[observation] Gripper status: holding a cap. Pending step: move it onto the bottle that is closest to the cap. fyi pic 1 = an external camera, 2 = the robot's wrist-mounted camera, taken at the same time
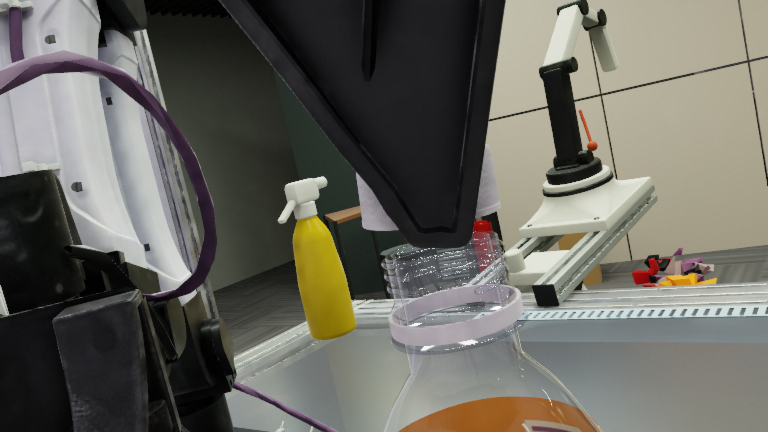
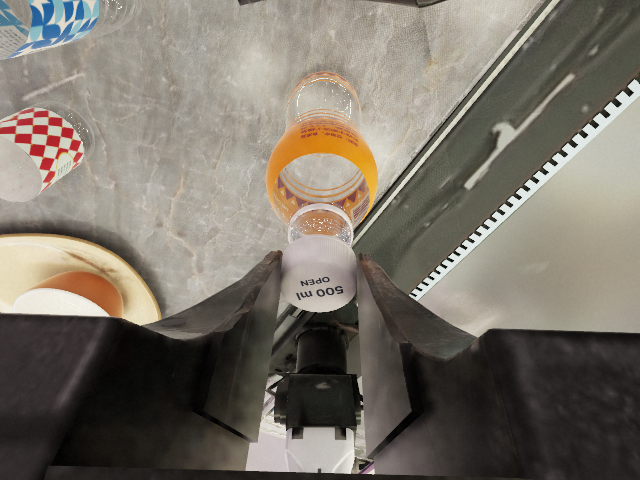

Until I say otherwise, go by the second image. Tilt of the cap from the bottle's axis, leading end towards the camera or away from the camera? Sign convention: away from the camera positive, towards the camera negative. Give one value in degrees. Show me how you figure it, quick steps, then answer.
If it were straight, the cap would be seen about 39° from end-on
It's seen about 43° from end-on
Its back end leans 43 - 39 = 4° away from the camera, so its leading end points towards the camera
Answer: -4
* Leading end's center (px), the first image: (431, 216)
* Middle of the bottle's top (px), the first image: (438, 245)
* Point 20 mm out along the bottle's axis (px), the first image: (418, 156)
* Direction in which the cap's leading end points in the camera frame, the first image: [0.15, 0.98, 0.12]
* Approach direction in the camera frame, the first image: [0.22, 0.97, 0.10]
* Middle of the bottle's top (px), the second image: (319, 253)
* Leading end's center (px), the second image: (319, 263)
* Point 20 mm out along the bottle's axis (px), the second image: (318, 286)
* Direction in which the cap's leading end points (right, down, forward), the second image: [0.02, -0.64, 0.77]
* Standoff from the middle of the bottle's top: 6.6 mm
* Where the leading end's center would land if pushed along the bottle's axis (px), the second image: (319, 253)
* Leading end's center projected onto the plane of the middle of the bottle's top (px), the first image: (437, 245)
